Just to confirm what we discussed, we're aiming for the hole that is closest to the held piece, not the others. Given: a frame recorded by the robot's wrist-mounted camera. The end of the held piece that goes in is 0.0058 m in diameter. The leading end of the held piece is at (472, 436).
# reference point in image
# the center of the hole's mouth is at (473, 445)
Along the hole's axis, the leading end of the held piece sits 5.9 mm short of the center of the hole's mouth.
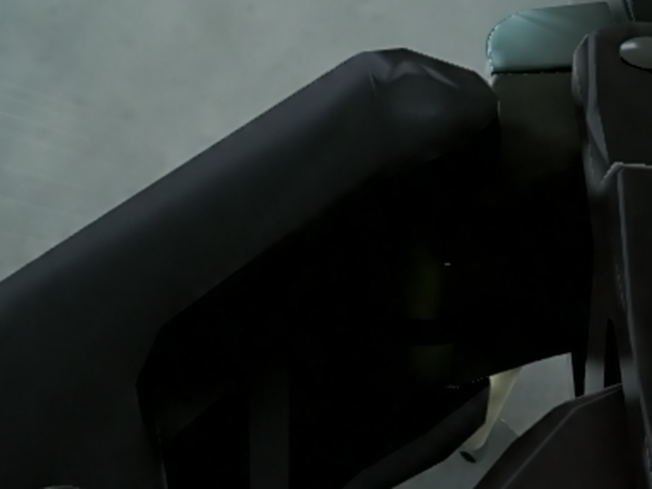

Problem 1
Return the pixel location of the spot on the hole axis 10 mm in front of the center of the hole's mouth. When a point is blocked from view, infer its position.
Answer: (477, 435)

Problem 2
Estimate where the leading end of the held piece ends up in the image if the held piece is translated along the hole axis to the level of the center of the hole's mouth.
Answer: (469, 441)

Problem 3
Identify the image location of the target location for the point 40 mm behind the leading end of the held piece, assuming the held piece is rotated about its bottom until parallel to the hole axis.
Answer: (491, 394)

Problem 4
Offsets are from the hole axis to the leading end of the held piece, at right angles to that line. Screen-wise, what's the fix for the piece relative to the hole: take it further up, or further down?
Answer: Take it further down on the screen.

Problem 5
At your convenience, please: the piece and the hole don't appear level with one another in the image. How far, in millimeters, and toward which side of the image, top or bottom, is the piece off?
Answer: Toward the top, 1 mm

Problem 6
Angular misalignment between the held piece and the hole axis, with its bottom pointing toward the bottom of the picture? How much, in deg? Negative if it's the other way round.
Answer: 0

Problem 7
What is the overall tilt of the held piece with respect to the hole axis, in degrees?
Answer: 0 degrees
